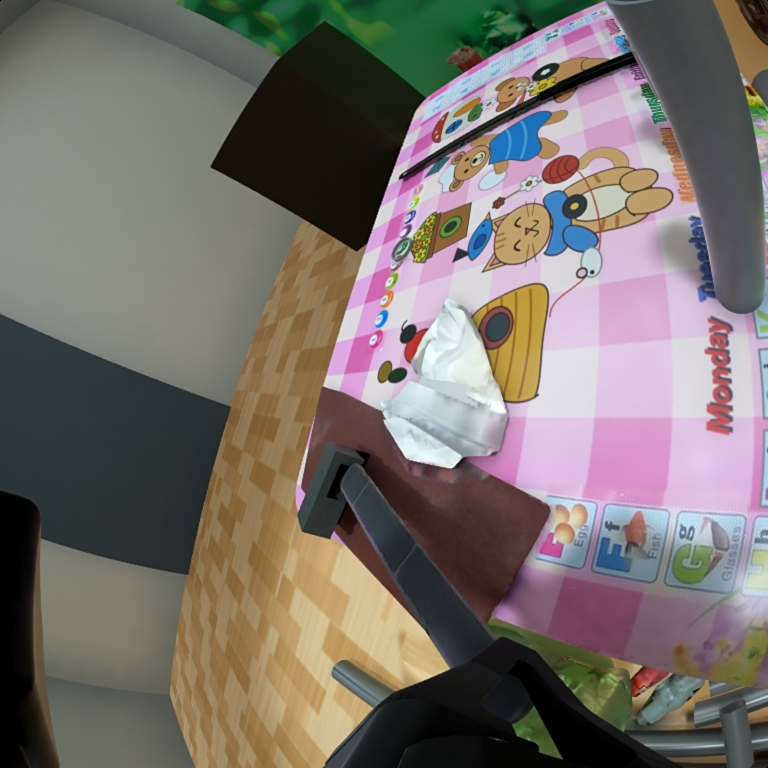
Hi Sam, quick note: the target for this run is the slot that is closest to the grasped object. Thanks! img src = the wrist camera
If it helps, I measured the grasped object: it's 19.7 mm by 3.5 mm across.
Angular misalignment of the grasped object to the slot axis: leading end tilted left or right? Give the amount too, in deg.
Left, 1.0°
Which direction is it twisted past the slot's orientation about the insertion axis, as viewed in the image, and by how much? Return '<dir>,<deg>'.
clockwise,10.5
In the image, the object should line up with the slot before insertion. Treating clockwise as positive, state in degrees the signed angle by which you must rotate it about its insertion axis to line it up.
-10.5°
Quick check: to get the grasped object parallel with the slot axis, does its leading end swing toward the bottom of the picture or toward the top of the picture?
Down
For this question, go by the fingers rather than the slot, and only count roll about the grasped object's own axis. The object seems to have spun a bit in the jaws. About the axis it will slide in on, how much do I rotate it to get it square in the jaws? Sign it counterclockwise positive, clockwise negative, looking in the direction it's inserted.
9.1°
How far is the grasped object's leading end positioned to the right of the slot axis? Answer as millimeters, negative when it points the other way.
6
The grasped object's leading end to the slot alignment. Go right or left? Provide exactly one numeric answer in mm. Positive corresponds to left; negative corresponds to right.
6
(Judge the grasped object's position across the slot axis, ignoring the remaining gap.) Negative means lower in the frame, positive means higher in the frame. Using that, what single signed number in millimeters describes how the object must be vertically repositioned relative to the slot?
-7 mm
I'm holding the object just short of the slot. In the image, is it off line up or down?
up
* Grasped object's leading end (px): [348, 472]
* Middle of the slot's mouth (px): [339, 482]
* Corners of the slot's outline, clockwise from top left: [340, 463], [352, 467], [338, 500], [326, 497]
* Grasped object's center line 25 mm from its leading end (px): [359, 489]
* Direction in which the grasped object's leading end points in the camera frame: [-0.34, -0.20, 0.92]
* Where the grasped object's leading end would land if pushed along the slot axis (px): [347, 472]
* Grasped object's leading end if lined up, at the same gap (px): [339, 482]
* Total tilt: 5.0°
